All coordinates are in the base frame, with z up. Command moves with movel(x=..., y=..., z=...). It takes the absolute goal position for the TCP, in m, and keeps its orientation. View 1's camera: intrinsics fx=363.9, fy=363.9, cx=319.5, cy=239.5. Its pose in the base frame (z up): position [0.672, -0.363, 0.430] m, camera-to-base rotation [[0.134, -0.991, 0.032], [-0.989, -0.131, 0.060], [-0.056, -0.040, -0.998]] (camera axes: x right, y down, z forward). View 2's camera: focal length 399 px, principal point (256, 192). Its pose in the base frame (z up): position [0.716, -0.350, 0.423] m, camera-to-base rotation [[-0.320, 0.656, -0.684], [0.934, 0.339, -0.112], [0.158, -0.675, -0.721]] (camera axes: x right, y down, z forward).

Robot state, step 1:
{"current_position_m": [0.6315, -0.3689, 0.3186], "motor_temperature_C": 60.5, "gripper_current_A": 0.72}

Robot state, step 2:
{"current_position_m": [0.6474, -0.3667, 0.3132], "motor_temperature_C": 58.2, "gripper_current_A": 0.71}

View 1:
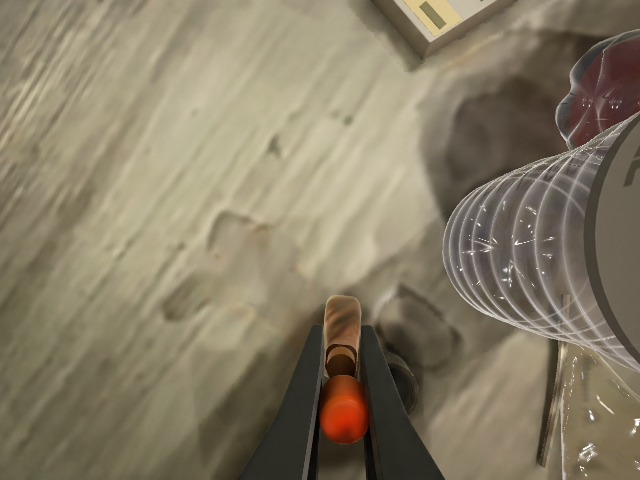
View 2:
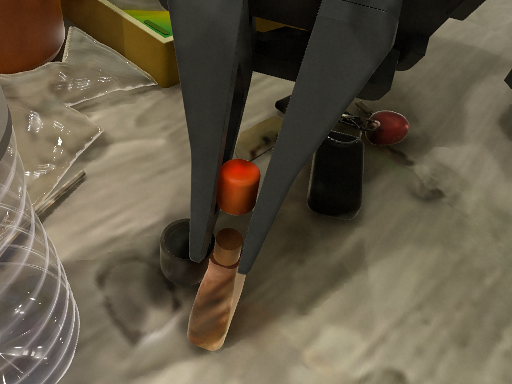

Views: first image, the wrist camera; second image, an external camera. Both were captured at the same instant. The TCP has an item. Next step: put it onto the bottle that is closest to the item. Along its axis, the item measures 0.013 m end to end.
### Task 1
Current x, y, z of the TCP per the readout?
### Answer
[0.6474, -0.3667, 0.3132]
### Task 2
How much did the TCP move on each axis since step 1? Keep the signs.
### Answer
[0.0159, 0.0022, -0.0054]
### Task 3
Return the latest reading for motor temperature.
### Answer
58.2 C
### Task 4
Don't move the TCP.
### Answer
movel(x=0.6474, y=-0.3667, z=0.3132)
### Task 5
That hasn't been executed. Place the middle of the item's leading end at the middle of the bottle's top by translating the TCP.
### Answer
movel(x=0.6497, y=-0.3659, z=0.2971)
